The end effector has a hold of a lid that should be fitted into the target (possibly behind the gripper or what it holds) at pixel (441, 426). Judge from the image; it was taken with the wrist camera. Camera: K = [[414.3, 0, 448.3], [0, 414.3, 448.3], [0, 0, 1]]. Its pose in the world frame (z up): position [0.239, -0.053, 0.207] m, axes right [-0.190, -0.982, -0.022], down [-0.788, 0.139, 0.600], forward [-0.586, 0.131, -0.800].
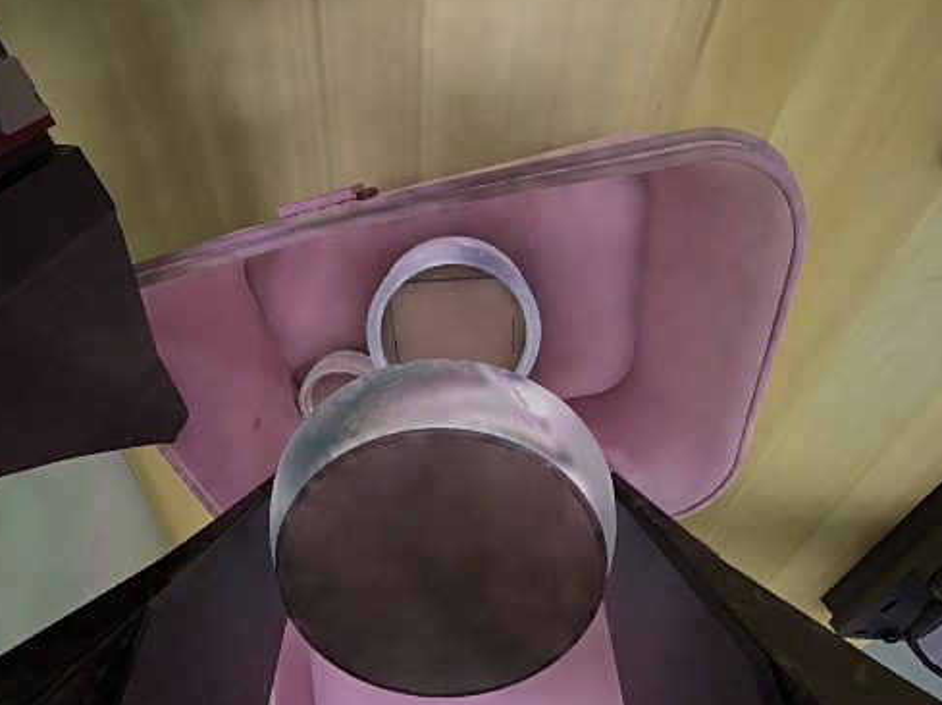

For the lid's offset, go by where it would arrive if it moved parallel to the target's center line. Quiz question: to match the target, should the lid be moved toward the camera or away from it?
Away from it

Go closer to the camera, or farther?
Farther.

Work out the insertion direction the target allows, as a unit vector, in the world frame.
[0.00, 0.00, -1.00]

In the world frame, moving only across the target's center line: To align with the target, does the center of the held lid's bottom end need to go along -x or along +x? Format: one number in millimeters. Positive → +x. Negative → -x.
-0.7

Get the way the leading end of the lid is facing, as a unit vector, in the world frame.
[-0.24, 0.06, -0.97]

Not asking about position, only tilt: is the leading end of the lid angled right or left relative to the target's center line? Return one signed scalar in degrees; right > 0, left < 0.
0

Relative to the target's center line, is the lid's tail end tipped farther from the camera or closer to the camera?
closer
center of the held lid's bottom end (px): (442, 529)
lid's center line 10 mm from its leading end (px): (441, 557)
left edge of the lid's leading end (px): (272, 520)
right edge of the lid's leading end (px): (611, 538)
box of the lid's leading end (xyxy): [271, 360, 614, 652]
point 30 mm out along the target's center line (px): (436, 492)
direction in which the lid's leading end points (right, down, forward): [0.01, -0.39, 0.92]
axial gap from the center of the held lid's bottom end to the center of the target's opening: 43.2 mm
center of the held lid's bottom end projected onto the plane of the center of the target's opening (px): (447, 423)
